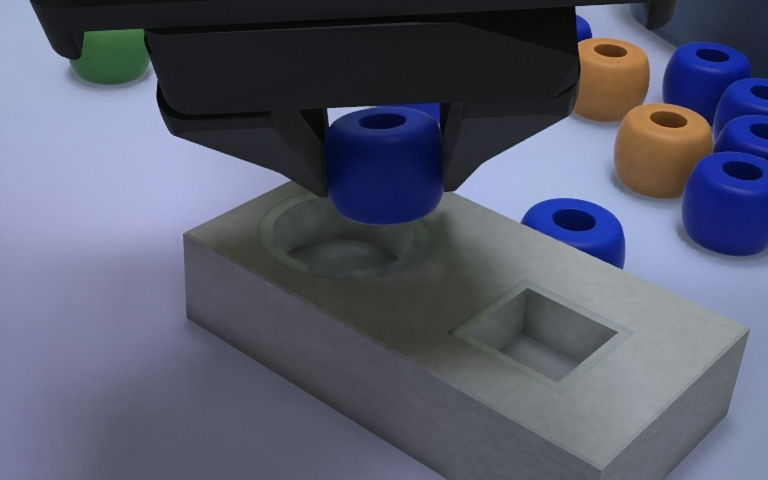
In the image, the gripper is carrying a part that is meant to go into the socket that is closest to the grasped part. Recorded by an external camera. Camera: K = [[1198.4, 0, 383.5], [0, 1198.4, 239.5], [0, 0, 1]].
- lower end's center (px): (387, 207)
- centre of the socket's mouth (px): (343, 231)
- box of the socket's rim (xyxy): [272, 195, 413, 270]
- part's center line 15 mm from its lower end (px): (383, 146)
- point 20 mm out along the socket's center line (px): (346, 156)
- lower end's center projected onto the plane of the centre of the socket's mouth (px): (385, 233)
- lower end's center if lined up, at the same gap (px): (344, 205)
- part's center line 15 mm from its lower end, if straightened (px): (391, 150)
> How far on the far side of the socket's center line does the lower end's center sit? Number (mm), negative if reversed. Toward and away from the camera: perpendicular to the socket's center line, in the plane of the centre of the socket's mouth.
0.2
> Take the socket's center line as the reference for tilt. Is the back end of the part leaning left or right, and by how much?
Left, 6°
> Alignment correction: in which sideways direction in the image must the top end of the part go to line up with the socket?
Right
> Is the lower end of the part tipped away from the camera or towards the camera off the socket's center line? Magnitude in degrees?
8 degrees towards
